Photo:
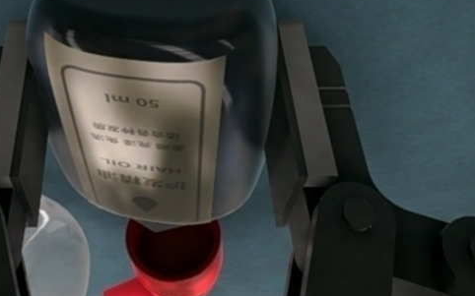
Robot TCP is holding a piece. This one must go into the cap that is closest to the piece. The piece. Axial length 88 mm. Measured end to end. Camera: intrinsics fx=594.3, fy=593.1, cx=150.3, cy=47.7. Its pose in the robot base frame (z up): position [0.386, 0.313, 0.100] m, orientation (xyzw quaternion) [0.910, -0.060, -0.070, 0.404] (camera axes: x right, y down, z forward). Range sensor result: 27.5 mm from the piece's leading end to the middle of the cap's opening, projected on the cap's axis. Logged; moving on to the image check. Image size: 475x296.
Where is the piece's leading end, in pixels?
(162, 188)
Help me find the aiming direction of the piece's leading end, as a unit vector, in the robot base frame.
[-0.13, -0.99, -0.08]
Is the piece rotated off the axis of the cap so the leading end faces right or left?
Left
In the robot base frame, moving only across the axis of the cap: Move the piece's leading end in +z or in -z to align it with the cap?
+z
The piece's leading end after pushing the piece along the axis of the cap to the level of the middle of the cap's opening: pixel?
(171, 229)
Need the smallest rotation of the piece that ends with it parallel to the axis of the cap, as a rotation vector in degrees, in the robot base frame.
[-4, 0, 5]
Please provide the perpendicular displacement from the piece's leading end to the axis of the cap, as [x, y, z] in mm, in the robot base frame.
[0.5, 0.0, 1.6]
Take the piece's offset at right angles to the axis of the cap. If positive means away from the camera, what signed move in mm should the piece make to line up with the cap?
-1.6 mm
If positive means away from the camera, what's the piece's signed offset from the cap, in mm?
+1.6 mm
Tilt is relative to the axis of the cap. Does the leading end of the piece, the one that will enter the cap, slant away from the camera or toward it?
away
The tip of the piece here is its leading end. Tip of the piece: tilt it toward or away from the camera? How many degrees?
Toward, 5°
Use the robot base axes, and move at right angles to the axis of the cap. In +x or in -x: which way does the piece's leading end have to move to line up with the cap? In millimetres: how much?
+x, 0.5 mm
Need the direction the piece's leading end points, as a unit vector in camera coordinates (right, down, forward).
[0.05, 0.60, 0.80]
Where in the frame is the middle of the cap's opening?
(172, 233)
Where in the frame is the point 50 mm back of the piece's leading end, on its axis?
(155, 97)
